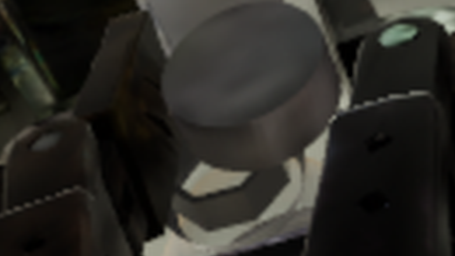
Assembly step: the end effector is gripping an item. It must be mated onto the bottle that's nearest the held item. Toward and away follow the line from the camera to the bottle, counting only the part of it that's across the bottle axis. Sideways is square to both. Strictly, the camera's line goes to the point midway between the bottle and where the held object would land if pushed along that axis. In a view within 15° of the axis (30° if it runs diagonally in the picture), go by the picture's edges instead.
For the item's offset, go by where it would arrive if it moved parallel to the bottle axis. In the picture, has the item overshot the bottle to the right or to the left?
It has overshot to the right.

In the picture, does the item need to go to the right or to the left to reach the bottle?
It needs to go to the left.
